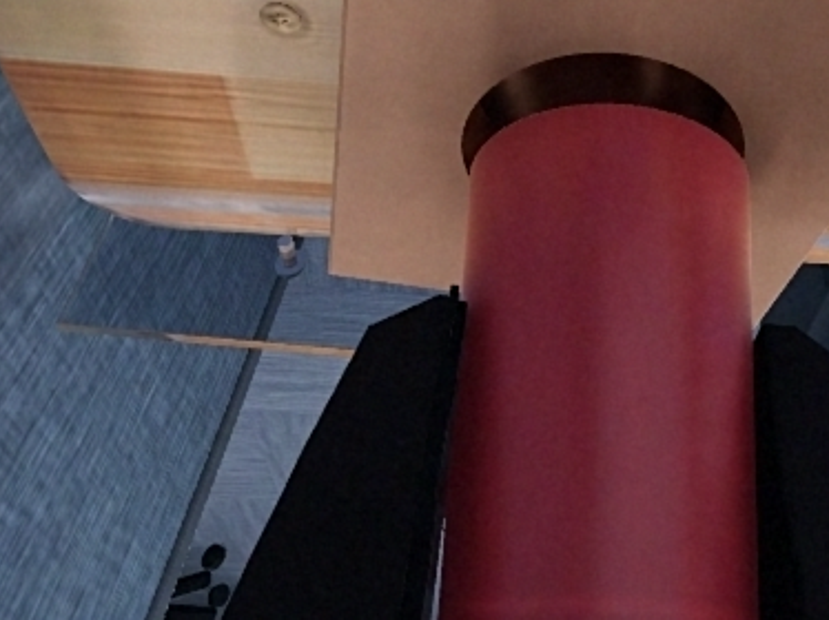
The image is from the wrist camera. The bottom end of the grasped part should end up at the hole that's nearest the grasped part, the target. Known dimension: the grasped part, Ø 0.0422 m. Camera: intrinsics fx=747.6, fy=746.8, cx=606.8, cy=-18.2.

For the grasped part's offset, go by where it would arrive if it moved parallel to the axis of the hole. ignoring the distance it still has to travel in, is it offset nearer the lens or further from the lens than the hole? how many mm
further from the lens, 3.8 mm

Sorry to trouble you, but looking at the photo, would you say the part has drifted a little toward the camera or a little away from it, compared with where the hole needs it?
away

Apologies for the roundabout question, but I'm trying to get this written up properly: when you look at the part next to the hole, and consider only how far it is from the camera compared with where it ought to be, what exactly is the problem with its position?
It's too far from the camera

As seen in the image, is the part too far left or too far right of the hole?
Too far right

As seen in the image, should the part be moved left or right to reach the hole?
Left

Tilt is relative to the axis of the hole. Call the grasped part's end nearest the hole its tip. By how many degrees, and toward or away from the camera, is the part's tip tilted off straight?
6 degrees, toward the camera.

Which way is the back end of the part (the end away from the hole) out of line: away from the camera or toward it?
Away from the camera
